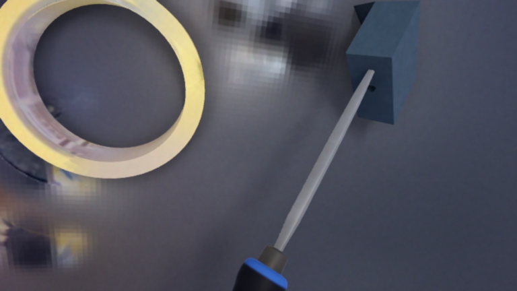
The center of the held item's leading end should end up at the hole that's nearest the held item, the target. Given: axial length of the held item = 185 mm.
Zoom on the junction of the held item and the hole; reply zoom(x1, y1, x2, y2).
zoom(310, 10, 450, 150)
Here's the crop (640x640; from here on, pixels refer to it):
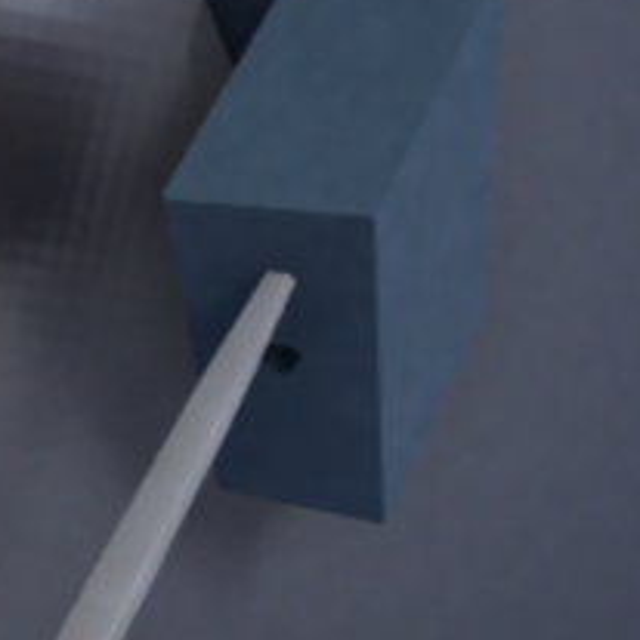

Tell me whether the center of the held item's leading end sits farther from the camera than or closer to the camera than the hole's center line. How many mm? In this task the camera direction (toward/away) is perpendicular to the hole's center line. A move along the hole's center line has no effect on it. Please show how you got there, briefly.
Leading end at (277, 281), hole at (278, 359)
Gap along the axis ≈ 4.9 mm
Pushed straight in, it lands at (295, 247)
Its miss has a component of 109.8 px closer to the camera
Scale that way ≈ 6.12 px/mm
Offset = 109.8 / 6.12 = 17.9 mm
=> 17.9 mm closer

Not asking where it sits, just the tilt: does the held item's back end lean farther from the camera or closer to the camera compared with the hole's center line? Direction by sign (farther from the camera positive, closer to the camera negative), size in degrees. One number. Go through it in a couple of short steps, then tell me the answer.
Leading end at (277, 281)
30 mm back along its center line: (161, 502)
If it were straight, that would be at (161, 502)
The difference has a component of 0.2 px closer to the camera
At about 5.37 px/mm, that's 0.2 / 5.37 = 0.0 mm
Its back end leans asin(0.0 / 30) = 0° that way
=> 0
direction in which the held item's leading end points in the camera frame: [0.50, -0.80, 0.32]
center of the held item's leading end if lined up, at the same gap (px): (262, 390)
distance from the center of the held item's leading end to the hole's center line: 18.4 mm
